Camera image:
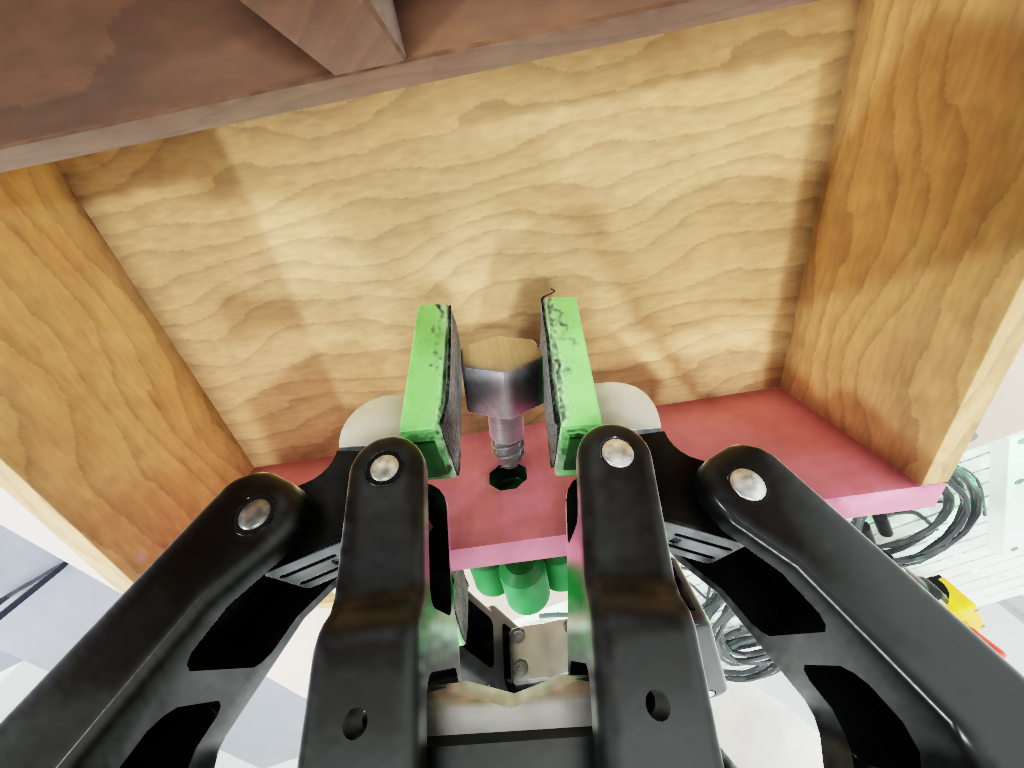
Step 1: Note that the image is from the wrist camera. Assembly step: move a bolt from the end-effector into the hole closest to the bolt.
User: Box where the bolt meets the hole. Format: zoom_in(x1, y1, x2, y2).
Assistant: zoom_in(370, 340, 560, 530)
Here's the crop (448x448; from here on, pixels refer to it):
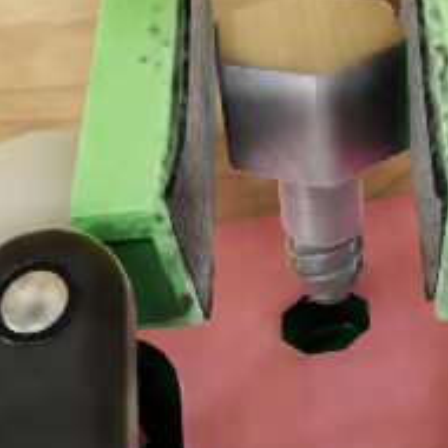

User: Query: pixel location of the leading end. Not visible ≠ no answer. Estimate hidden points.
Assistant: [328, 291]

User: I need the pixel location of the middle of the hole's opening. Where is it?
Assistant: [324, 315]

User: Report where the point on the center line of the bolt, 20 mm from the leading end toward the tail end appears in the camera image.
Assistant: [318, 159]

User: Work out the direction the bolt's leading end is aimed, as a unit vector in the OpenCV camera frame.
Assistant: [0.06, 0.87, 0.48]

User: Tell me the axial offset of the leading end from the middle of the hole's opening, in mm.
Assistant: 2

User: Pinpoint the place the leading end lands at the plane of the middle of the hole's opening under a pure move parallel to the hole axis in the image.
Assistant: [331, 306]

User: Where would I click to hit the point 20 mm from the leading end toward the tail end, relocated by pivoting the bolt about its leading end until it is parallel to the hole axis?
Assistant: [299, 160]

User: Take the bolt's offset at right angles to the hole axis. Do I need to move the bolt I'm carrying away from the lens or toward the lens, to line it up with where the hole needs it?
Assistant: I need to move it toward the lens.

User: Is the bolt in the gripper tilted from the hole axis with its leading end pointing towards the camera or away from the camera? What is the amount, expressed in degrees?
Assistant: 2 degrees away

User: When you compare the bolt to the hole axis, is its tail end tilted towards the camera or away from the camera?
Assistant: towards

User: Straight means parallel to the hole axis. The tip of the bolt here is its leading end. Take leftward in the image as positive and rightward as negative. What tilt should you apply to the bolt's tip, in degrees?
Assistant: -6°

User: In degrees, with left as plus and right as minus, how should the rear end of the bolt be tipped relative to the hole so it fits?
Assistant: +6°
